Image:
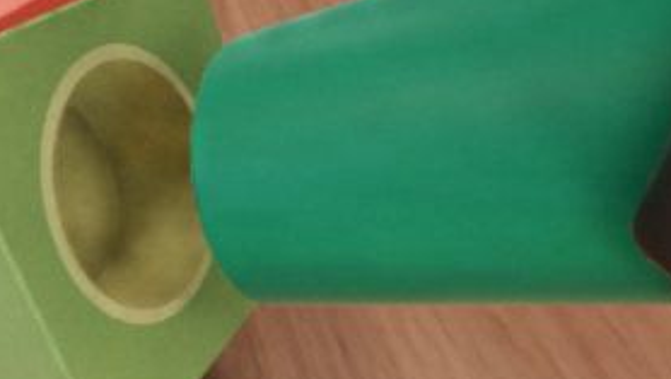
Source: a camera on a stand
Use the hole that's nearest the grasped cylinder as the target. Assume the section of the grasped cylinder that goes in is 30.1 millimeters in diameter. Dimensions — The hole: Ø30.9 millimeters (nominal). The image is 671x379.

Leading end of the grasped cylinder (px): (262, 173)
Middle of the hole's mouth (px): (144, 185)
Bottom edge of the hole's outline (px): (160, 307)
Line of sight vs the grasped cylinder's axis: 62°
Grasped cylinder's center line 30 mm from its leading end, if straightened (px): (595, 126)
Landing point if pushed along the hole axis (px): (159, 187)

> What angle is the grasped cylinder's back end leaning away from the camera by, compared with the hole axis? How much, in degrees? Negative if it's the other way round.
1

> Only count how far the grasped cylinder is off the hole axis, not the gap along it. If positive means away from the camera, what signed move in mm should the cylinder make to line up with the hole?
-3 mm

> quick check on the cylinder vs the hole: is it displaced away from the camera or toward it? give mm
away from the camera, 3 mm
